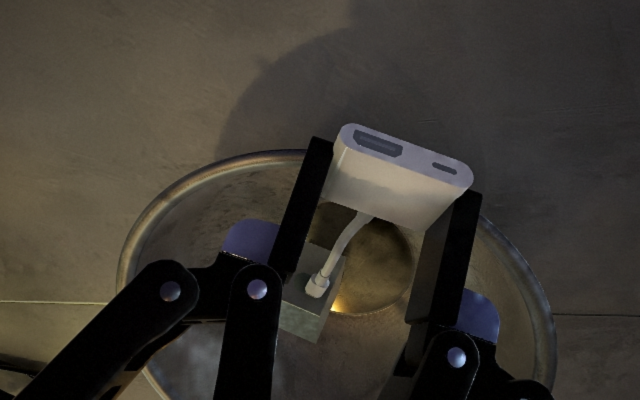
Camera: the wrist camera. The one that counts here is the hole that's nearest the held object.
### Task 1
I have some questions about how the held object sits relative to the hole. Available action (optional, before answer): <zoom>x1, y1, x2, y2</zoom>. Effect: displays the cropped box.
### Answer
<zoom>260, 240, 360, 340</zoom>
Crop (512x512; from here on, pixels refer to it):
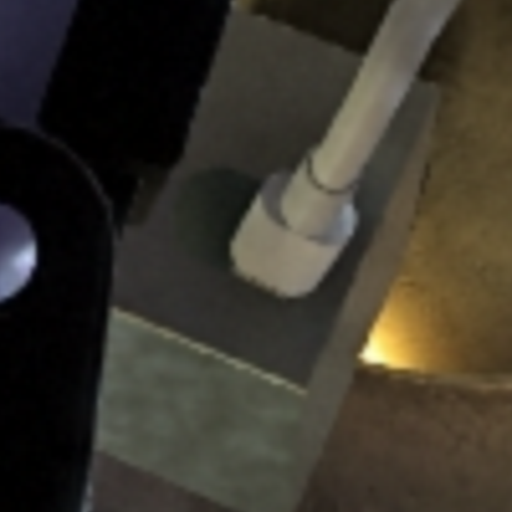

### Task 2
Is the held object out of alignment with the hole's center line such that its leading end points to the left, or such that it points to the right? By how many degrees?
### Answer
10.6° left

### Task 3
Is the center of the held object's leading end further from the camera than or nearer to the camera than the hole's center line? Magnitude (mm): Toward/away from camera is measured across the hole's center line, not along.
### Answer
6 mm nearer

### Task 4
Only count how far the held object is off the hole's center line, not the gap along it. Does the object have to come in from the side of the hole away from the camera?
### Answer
No

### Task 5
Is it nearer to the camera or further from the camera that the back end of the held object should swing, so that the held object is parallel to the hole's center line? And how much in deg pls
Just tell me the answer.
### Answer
4.0° further

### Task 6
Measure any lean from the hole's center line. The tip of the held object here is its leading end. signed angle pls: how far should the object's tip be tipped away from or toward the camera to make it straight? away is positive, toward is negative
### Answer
-4.0°
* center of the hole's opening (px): [237, 223]
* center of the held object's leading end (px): [260, 283]
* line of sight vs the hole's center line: 24.4°
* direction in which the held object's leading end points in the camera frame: [-0.23, 0.49, 0.84]
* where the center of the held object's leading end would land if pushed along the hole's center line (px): [260, 290]
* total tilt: 11.3°
